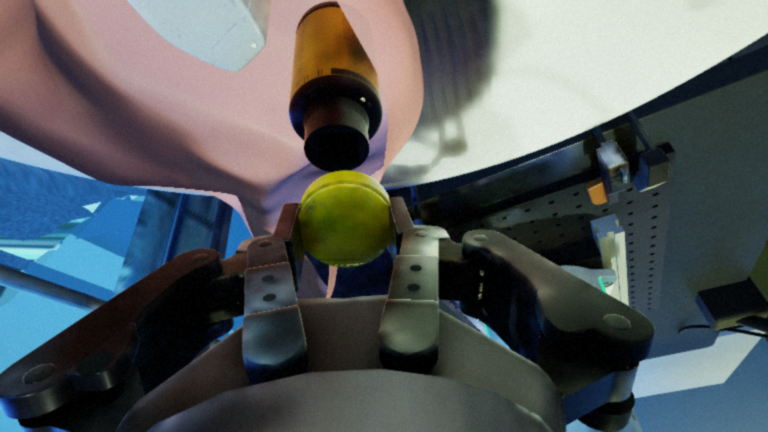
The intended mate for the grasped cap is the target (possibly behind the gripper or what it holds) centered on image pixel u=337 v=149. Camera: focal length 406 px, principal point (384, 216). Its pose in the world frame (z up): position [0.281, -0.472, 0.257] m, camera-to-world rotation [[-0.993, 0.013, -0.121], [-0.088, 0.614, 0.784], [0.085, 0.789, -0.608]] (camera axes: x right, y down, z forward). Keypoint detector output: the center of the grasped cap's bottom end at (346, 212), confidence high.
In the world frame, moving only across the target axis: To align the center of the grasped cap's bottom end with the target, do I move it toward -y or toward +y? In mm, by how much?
3 mm -y
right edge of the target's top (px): (369, 149)
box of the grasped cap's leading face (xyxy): [299, 170, 391, 250]
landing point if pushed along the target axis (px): (344, 154)
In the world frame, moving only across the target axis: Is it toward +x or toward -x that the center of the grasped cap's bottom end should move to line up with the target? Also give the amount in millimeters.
3 mm +x
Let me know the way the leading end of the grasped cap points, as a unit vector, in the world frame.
[-0.03, 0.39, -0.92]
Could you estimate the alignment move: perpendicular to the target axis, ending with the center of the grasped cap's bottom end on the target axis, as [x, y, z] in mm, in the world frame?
[3.5, -2.8, 0.0]
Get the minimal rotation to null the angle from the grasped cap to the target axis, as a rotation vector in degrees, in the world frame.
[-23, -2, 0]
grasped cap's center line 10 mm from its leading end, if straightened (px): (346, 231)
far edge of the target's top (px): (337, 172)
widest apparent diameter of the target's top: 65 px
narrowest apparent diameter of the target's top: 48 px
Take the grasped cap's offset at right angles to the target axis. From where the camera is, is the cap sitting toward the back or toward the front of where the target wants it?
back
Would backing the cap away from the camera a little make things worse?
Yes
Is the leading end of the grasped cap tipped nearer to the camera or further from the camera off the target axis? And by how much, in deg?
23° further
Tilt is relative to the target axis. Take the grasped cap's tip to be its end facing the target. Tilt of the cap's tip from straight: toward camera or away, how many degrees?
Away, 23°
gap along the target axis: 37 mm
